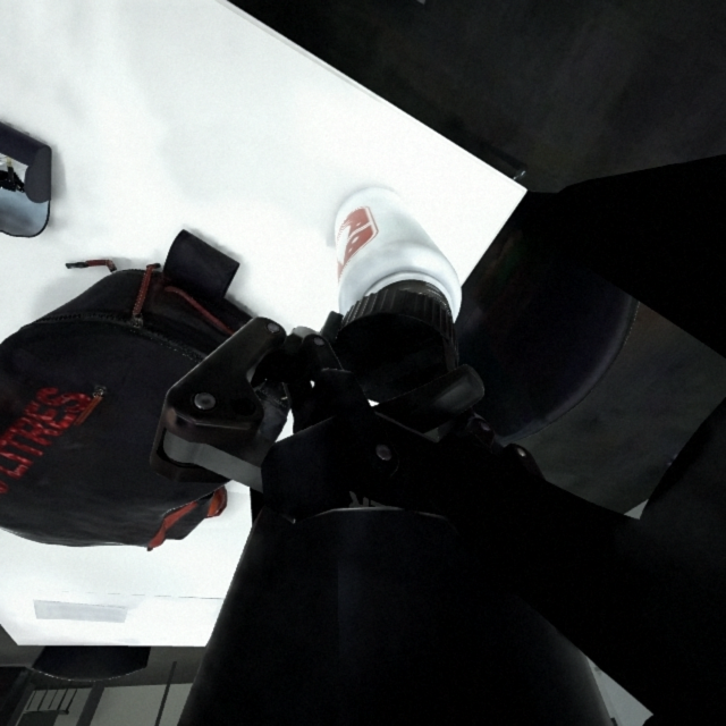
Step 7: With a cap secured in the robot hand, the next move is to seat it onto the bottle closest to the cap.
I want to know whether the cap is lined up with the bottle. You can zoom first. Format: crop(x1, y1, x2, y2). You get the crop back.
crop(320, 210, 570, 460)
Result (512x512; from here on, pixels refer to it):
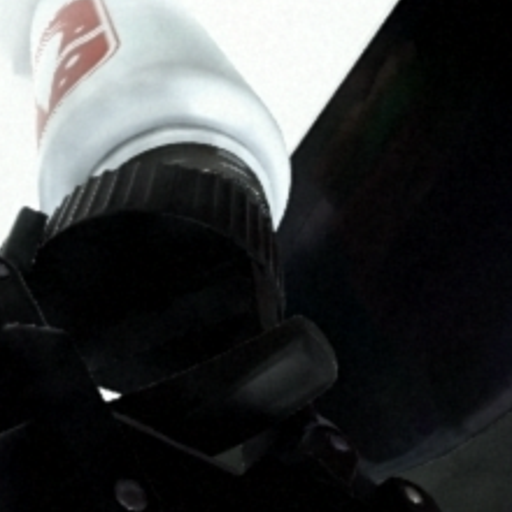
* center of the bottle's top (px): (184, 251)
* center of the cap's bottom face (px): (158, 265)
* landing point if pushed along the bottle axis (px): (150, 236)

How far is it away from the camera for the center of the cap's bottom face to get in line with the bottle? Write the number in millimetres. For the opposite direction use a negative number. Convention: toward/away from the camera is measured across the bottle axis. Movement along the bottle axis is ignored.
9

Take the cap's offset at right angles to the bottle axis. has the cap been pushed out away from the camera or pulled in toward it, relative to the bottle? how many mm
pulled in toward the camera, 9 mm

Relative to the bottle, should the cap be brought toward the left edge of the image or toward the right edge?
It should be brought toward the right edge.

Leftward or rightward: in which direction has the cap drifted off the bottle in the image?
Leftward

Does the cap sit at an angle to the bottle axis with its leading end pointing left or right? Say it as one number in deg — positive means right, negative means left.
16
